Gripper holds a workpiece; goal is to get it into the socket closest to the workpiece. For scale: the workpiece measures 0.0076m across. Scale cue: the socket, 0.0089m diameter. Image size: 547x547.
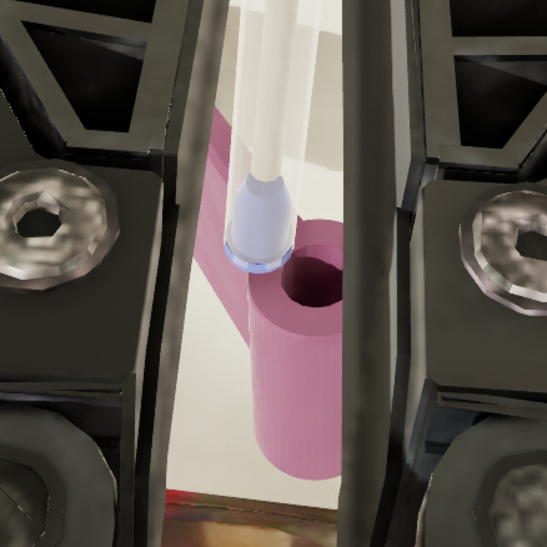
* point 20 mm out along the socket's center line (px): (317, 160)
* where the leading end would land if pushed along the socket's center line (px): (261, 326)
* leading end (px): (258, 249)
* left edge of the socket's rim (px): (279, 276)
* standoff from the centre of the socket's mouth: 13.7 mm
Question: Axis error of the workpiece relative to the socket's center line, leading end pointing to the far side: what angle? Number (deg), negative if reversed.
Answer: 0
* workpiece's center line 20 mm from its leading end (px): (270, 122)
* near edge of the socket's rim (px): (318, 308)
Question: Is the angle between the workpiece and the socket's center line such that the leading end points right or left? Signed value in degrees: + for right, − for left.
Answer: -5
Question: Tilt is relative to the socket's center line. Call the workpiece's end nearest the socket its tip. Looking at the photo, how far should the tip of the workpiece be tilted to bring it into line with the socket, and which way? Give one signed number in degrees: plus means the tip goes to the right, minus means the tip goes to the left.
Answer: 5°
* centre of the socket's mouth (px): (317, 275)
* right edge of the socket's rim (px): (355, 273)
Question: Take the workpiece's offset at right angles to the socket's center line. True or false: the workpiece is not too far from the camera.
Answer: True
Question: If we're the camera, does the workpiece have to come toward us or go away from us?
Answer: away from us
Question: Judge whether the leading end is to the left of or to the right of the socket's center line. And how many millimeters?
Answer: 6.7 mm left
